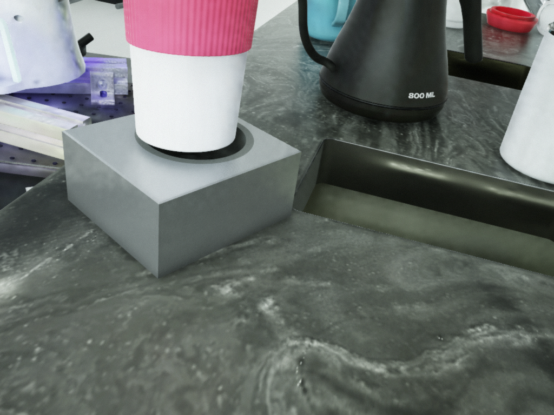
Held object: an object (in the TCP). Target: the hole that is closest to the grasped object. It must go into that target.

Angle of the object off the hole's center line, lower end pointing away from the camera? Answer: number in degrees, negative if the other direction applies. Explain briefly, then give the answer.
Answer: Lower end at (186, 134)
50 mm back along its center line: (189, 62)
If it were straight, that would be at (189, 64)
The difference has a component of 2.2 px away from the camera
At about 0.51 px/mm, that's 2.2 / 0.51 = 4.3 mm
Its upper end leans asin(4.3 / 50) = 5° that way, so its lower end points toward the camera
=> -5
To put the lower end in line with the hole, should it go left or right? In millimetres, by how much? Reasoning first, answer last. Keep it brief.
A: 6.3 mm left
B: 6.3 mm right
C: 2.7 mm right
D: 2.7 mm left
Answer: Lower end at (186, 134), hole at (195, 135)
Gap along the axis ≈ 3.9 mm
Pushed straight in, it lands at (186, 139)
Its miss has a component of 9.0 px left
Scale that way ≈ 1.43 px/mm
Offset = 9.0 / 1.43 = 6.3 mm
=> B
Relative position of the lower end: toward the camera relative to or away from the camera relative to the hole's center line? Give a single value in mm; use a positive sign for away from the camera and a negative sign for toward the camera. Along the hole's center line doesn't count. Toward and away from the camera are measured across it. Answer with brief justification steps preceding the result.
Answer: Lower end at (186, 134), hole at (195, 135)
Gap along the axis ≈ 3.9 mm
Pushed straight in, it lands at (186, 139)
Its miss has a component of 4.4 px toward the camera
Scale that way ≈ 0.62 px/mm
Offset = 4.4 / 0.62 = 7.1 mm
=> -7.1
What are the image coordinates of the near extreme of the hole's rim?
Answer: (194, 159)
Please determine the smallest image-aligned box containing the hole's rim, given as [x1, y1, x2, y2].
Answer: [143, 114, 246, 159]
